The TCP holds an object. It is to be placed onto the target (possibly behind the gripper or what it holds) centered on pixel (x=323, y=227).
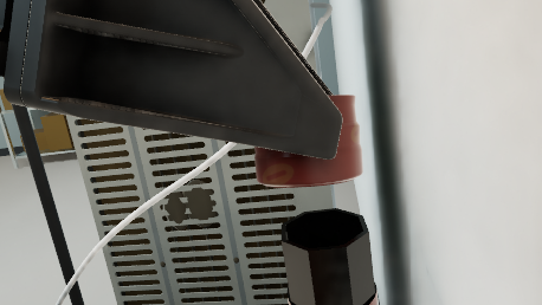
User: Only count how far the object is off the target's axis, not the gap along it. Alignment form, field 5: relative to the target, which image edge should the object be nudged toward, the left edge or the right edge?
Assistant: Right edge
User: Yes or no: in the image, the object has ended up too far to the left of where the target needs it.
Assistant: Yes
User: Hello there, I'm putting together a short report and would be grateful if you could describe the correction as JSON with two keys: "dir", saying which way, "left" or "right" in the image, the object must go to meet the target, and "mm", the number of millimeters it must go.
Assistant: {"dir": "right", "mm": 2.2}
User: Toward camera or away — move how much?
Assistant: 5.7 mm toward the camera.
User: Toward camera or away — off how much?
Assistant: 5.7 mm away from the camera.
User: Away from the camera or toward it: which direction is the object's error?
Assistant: Away from the camera.
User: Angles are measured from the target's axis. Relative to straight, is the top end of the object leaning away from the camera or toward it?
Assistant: It leans 16 degrees away from the camera.
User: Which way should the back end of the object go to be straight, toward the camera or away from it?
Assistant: Toward the camera, by 16°.
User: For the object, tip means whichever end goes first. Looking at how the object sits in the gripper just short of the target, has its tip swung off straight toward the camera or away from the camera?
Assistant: Its tip has swung 16° toward the camera.
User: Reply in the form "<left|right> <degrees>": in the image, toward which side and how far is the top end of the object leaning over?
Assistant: right 3
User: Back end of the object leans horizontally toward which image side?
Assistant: Right
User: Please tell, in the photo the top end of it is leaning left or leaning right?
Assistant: right
